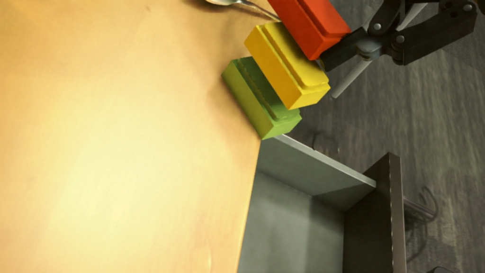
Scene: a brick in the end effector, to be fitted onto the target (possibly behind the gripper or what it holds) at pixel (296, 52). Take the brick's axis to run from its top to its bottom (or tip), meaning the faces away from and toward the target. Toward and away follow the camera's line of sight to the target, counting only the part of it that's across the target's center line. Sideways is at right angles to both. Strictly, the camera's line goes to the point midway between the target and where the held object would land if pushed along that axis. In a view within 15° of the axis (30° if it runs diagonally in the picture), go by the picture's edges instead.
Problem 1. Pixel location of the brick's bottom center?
(301, 28)
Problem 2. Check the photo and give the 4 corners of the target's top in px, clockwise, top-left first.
(262, 22), (287, 20), (331, 81), (306, 86)
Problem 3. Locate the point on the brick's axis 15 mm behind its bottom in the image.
(312, 12)
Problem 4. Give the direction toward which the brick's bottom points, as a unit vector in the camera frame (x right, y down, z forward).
[-0.45, 0.61, 0.66]
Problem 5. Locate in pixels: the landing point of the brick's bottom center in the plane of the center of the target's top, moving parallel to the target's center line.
(297, 33)
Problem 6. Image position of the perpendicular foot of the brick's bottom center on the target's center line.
(301, 46)
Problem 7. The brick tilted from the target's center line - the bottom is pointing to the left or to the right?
Right
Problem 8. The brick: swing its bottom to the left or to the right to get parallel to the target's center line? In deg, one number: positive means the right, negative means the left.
-2.8
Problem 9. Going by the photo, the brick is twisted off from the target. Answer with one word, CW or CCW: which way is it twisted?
CW
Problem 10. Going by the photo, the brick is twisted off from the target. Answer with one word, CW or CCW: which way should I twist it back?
CCW
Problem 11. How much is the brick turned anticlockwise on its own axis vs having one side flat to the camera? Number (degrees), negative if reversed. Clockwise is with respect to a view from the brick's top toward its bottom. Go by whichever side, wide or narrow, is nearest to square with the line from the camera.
-34.8
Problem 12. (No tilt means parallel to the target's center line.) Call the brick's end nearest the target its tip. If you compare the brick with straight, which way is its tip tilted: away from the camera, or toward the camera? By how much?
Toward the camera, 2.3 degrees
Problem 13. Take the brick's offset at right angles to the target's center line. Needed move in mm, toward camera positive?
19.8 mm
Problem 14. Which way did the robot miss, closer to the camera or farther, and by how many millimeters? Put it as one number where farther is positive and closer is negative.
+19.8 mm
